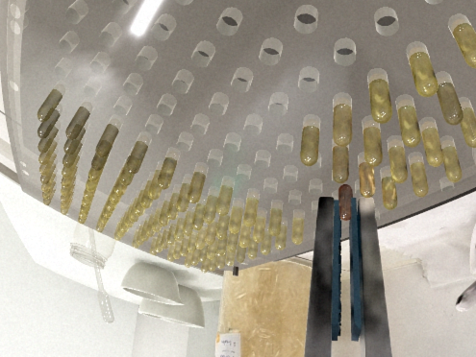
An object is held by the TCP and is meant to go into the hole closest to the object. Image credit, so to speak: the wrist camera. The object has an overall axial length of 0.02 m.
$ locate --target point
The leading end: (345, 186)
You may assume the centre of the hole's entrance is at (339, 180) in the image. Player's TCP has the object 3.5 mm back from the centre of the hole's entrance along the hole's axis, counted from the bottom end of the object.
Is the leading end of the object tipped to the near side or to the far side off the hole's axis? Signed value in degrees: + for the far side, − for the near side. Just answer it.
20
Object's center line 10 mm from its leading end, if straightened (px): (345, 207)
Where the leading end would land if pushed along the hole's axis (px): (345, 179)
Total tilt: 20°
